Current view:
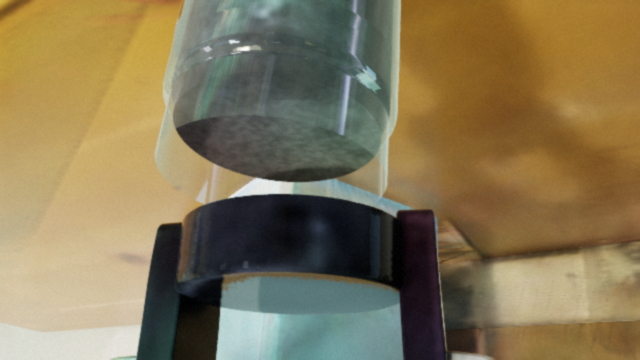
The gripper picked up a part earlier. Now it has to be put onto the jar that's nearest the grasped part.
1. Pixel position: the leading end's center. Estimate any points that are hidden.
(295, 232)

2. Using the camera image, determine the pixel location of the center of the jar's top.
(277, 136)

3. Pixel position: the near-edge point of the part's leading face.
(303, 193)

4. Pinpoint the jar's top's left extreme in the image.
(172, 123)

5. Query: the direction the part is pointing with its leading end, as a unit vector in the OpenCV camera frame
[0.03, -0.92, 0.38]

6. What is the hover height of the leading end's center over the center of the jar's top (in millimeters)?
10.1 mm

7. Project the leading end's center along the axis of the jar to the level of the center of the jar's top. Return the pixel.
(300, 187)

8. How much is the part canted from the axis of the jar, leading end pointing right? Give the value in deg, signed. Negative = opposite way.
-3.6

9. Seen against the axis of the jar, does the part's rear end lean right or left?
Right

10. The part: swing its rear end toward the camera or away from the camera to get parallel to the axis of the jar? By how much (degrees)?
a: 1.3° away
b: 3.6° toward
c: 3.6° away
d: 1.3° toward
b

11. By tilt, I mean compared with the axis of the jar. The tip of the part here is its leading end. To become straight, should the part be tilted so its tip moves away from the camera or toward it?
It should be tilted so its tip moves away from the camera.

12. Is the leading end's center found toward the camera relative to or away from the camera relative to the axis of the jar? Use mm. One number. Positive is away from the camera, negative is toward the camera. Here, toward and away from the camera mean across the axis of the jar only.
20.1

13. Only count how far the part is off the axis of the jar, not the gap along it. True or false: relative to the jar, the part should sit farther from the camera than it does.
False
